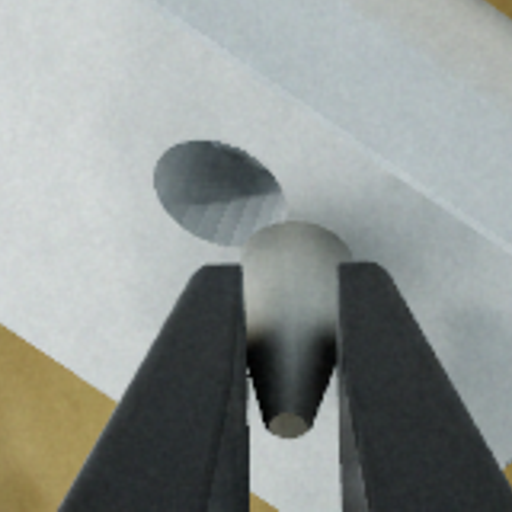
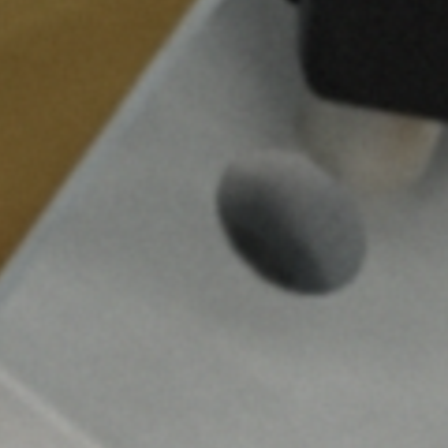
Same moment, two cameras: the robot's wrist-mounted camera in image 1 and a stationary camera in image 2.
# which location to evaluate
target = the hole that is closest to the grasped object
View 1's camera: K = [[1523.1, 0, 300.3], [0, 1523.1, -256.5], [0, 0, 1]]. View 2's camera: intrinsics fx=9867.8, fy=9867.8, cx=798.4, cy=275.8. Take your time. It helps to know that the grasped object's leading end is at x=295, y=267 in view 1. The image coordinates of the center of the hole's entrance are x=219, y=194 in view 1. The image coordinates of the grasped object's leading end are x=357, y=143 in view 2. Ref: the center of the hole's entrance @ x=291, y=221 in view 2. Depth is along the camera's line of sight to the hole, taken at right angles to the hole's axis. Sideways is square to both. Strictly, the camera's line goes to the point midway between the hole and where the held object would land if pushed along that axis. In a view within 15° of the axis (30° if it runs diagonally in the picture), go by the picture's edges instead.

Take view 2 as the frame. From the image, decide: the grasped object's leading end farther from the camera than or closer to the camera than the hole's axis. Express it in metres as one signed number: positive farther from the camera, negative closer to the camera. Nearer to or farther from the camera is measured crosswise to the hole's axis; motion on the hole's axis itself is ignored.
0.008
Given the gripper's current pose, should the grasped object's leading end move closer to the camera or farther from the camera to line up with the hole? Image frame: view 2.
Closer
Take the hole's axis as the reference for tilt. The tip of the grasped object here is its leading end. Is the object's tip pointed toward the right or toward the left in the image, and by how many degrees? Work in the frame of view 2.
Toward the right, 12°
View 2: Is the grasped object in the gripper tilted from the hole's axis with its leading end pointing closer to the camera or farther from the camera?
Closer
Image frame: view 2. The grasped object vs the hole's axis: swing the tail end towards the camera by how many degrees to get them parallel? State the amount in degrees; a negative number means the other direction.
9
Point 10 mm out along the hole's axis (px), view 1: x=172, y=297
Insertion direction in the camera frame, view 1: [0.28, -0.46, 0.85]
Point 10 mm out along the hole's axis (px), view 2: x=368, y=141
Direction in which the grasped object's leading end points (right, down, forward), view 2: [-0.41, 0.70, 0.59]
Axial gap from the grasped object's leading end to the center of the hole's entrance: 0.001 m
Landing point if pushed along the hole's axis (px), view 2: x=348, y=152
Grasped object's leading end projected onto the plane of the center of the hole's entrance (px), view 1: x=300, y=255
